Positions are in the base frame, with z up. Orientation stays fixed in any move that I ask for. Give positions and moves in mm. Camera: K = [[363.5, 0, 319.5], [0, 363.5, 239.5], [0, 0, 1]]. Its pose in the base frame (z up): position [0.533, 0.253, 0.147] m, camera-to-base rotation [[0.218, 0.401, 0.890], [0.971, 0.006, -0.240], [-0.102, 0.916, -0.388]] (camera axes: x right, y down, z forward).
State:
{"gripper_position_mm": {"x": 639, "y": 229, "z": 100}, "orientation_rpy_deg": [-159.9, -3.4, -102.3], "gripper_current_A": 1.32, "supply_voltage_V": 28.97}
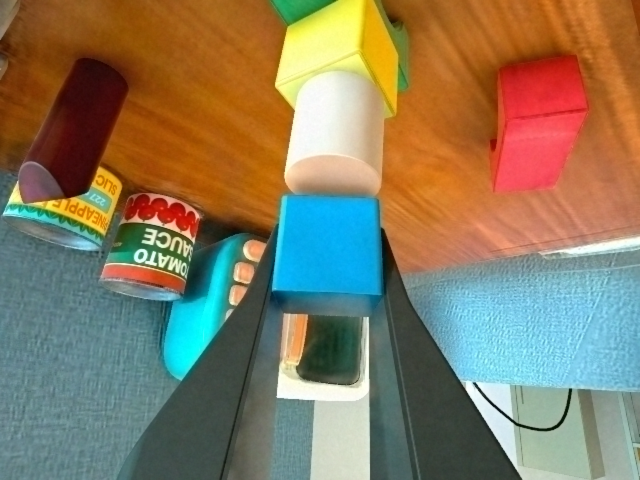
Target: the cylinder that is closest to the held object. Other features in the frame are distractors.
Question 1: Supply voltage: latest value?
28.97 V
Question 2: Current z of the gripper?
100
